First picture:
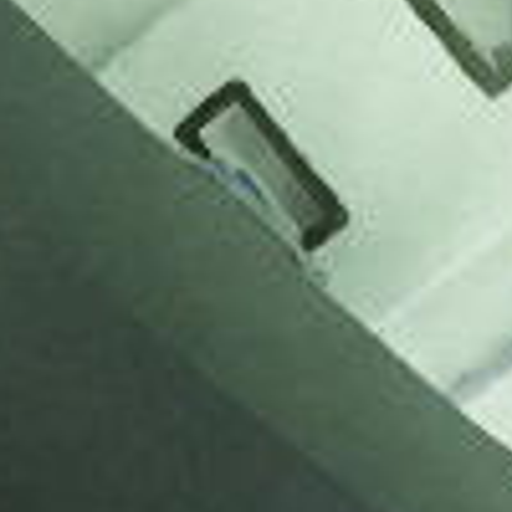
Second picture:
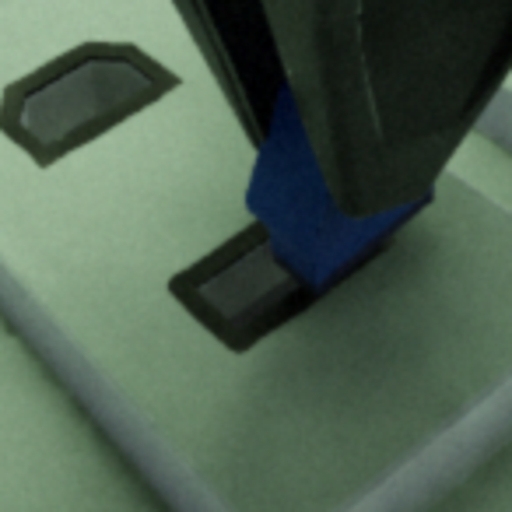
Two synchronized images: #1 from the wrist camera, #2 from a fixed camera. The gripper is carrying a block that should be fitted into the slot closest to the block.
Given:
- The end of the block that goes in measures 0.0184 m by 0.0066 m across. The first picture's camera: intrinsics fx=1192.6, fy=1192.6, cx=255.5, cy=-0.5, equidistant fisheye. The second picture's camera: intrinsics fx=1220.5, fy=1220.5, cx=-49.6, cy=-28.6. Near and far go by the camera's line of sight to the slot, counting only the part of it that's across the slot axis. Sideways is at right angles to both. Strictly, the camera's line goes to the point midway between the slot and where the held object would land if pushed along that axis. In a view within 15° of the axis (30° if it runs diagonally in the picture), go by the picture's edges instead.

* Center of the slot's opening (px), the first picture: (259, 174)
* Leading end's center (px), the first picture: (267, 240)
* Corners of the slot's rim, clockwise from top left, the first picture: (193, 133), (235, 99), (327, 215), (283, 249)
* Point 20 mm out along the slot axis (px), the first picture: (214, 196)
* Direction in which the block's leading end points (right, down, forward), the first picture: [0.34, 0.09, 0.94]
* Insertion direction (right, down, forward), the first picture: [0.26, 0.01, 0.96]
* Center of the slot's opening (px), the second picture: (279, 262)
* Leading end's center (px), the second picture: (353, 230)
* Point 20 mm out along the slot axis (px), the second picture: (280, 141)
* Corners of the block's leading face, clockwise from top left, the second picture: (272, 260), (387, 166), (434, 200), (316, 298)
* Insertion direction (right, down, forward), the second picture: [0.16, 0.78, 0.61]
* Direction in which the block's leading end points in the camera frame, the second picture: [0.24, 0.72, 0.65]
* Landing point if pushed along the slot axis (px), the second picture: (352, 248)
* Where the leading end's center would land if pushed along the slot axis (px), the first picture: (274, 236)
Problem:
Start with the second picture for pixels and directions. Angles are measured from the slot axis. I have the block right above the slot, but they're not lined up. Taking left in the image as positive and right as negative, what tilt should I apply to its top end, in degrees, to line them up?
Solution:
-4°
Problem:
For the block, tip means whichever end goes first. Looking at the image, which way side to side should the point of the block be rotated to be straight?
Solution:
Left
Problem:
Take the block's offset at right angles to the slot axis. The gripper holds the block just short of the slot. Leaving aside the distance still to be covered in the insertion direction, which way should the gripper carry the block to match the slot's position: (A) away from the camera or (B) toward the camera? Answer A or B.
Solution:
B
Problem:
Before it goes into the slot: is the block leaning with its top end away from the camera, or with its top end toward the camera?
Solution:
toward
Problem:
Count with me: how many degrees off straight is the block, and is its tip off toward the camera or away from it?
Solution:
5 degrees, away from the camera.
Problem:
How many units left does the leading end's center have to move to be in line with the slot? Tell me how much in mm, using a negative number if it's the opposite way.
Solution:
7.8
